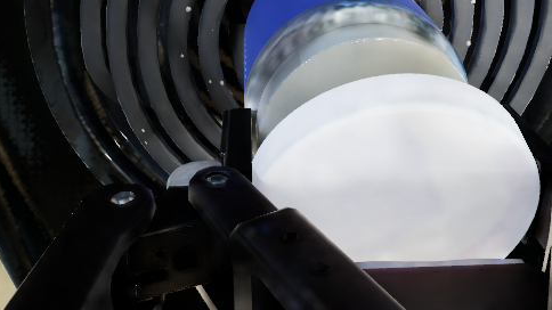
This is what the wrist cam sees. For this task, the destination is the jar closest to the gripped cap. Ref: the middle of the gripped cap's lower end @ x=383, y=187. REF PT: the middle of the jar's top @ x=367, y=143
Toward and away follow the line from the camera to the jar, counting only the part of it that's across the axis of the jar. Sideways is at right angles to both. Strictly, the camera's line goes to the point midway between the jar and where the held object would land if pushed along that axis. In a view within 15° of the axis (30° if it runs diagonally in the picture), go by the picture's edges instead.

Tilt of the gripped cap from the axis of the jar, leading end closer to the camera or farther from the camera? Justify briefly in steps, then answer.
Leading end at x=383, y=187
10 mm back along its center line: x=392, y=218
If it were straight, that would be at x=393, y=211
The difference has a component of 5.9 px farther from the camera
At about 3.57 px/mm, that's 5.9 / 3.57 = 1.7 mm
Its rear end leans asin(1.7 / 10) = 10° that way, so its leading end points closer to the camera
Final answer: closer
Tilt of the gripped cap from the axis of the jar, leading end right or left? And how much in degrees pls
4 deg right
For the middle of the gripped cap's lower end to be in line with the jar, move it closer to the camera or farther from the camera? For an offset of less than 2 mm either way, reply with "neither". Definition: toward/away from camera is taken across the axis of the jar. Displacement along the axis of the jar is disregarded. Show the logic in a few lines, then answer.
Leading end at x=383, y=187, jar at x=367, y=143
Gap along the axis ≈ 16.9 mm
Pushed straight on, it lands at x=369, y=151
Its miss has a component of 8.6 px farther from the camera
Scale that way ≈ 3.23 px/mm
Offset = 8.6 / 3.23 = 2.7 mm
Final answer: closer
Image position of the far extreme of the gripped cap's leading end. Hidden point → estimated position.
x=418, y=267
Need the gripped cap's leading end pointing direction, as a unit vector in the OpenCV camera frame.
[-0.04, -0.59, 0.81]
